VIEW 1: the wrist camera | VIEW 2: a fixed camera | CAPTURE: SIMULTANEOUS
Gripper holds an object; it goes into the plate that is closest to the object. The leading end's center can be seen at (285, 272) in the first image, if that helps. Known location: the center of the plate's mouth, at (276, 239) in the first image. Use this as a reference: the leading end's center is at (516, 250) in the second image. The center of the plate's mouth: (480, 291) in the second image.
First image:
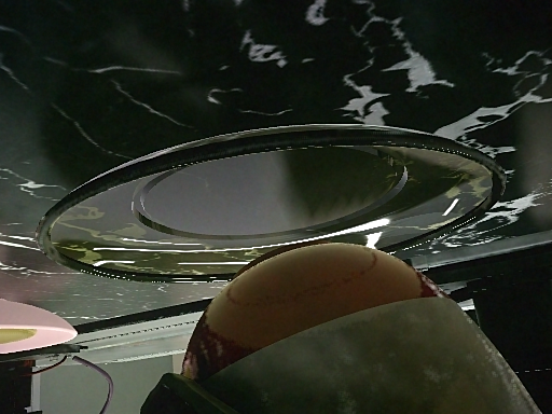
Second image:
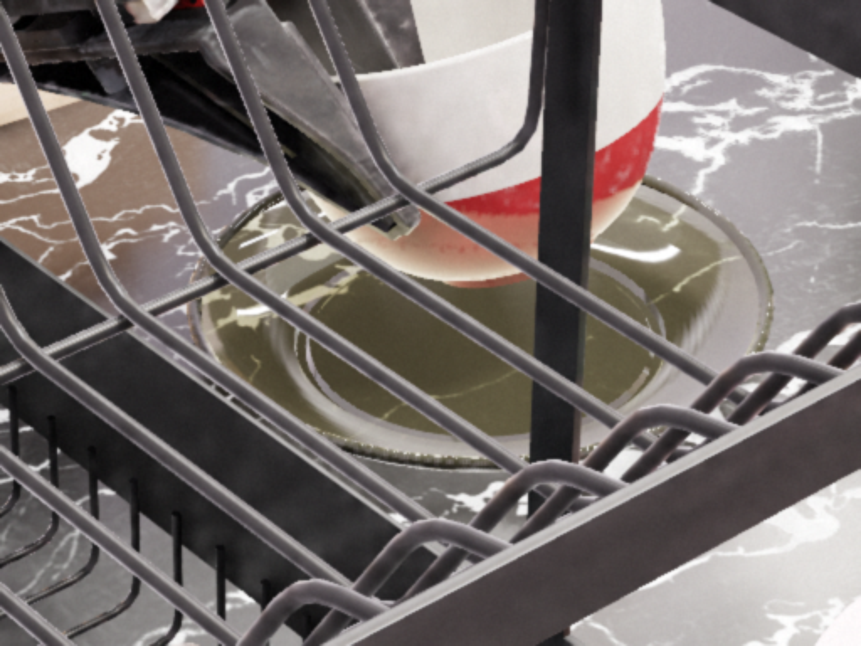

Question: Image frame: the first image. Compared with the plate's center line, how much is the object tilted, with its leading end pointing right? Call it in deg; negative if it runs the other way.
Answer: -12

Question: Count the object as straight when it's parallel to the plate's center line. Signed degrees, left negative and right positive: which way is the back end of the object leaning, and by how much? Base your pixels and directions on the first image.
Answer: +12°

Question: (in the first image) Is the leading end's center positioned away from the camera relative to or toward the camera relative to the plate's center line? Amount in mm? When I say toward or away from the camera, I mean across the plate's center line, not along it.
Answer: 10.1 mm away

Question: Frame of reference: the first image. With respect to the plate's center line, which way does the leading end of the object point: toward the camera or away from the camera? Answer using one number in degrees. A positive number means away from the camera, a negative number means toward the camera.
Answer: 13

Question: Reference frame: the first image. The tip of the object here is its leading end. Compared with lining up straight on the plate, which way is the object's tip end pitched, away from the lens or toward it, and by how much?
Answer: Away from the lens, 13°

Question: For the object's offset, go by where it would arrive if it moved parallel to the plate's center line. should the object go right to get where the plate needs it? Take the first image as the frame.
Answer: no
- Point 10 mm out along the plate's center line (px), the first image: (279, 266)
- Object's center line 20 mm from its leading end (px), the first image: (303, 321)
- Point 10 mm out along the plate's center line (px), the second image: (480, 259)
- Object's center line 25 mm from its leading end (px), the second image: (492, 164)
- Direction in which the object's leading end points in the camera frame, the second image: [0.26, 0.89, 0.38]
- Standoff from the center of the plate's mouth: 10.5 mm
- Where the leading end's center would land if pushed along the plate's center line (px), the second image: (515, 283)
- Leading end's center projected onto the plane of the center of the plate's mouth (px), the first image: (281, 245)

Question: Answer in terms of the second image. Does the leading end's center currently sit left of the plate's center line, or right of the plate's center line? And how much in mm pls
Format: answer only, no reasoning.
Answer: 9.5 mm right

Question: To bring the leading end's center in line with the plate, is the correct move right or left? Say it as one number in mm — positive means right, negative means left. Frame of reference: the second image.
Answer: -9.5
